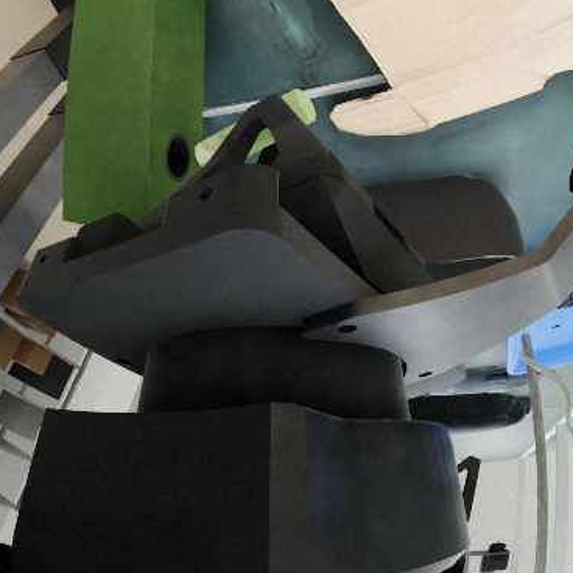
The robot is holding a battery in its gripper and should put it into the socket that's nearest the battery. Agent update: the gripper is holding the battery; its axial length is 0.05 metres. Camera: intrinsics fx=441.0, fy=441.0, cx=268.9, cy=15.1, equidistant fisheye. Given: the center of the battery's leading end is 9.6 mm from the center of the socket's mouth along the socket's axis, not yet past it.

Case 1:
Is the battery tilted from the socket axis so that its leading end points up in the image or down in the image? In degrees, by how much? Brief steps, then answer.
Leading end at [204, 159]
50 mm back along its center line: [307, 103]
If it were straight, that would be at [324, 158]
The difference has a component of 55.2 px up in the image
At about 2.65 px/mm, that's 55.2 / 2.65 = 20.8 mm
Its back end leans asin(20.8 / 50) = 25° that way, so its leading end points down in the image
Final answer: Down, 25 degrees
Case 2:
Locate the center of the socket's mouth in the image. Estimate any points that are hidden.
[178, 157]
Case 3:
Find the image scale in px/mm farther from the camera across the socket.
1.2
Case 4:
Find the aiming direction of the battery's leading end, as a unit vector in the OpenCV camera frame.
[-0.82, 0.53, 0.22]
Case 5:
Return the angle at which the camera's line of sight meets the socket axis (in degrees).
59 degrees
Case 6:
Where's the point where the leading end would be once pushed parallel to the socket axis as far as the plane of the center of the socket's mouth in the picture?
[183, 159]
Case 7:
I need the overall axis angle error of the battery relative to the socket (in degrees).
25 degrees
